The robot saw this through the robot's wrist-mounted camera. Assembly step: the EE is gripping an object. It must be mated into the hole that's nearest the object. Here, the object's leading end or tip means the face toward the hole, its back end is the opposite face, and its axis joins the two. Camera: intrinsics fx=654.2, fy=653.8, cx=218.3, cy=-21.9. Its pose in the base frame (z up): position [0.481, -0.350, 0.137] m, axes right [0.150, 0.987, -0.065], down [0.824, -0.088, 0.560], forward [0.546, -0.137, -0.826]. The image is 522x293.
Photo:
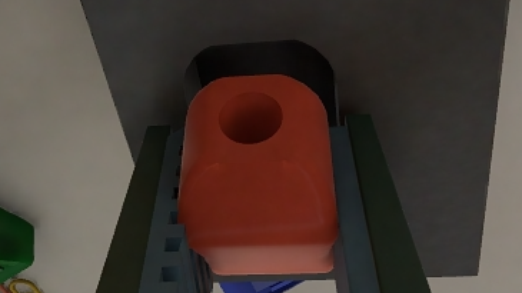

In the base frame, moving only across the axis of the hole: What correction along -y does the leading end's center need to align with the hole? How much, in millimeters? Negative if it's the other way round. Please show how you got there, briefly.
Move right ≈ 0.6 mm, along [0.12, 0.99, 0.00]
Move to the far side ≈ -0.5 mm, along [0.99, -0.12, 0.00]
y: 0.6 × 0.99 + -0.5 × -0.12 = 0.7 mm
Final answer: -0.7
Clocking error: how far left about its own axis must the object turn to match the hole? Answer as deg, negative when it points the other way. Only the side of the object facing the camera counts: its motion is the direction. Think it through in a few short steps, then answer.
Across its leading end, its midline runs from (198, 155) to (328, 150)
Matched to the hole, that would run from (198, 156) to (328, 149)
So it's rolled about 1° right
Final answer: +1
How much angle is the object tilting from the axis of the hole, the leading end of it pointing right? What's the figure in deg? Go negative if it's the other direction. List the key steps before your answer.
Leading end at (262, 153)
10 mm back along its center line: (263, 215)
If it were straight, that would be at (261, 210)
The difference has a component of 1.3 px right
At about 7.36 px/mm, that's 1.3 / 7.36 = 0.2 mm
Its back end leans asin(0.2 / 10) = 1° that way, so its leading end points left
Final answer: -1
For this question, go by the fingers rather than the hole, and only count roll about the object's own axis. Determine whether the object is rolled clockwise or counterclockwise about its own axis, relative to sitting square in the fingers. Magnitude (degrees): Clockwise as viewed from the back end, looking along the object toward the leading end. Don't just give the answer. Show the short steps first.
Across its leading end, its midline runs from (198, 155) to (328, 150)
Square in the fingers, that would run from (198, 155) to (328, 151)
So it's rolled about 1° counterclockwise
Final answer: counterclockwise, 1°
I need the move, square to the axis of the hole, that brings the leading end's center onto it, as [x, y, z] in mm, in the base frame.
[-0.4, 0.7, 0.0]
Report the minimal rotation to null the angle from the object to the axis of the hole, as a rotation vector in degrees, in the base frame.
[0, -6, 0]
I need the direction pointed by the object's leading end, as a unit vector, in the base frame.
[-0.11, -0.01, -0.99]
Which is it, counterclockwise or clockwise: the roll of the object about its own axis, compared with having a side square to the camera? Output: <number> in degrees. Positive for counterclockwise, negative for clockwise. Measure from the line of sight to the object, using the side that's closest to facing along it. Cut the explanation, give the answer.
+5
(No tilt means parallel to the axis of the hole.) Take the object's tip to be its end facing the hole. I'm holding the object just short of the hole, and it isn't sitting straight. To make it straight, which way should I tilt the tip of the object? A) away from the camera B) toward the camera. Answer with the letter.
A
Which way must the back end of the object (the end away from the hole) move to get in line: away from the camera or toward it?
Toward it
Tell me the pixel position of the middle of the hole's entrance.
(267, 136)
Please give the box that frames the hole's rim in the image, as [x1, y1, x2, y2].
[183, 40, 344, 215]
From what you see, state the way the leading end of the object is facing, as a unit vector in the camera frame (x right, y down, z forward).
[0.04, -0.64, 0.76]
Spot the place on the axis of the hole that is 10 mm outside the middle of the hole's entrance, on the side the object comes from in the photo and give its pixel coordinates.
(266, 191)
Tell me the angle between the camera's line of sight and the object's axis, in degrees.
55°
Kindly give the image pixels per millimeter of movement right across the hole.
6.6
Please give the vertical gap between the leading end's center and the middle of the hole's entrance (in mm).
2.8 mm
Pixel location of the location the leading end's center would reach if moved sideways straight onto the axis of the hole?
(266, 151)
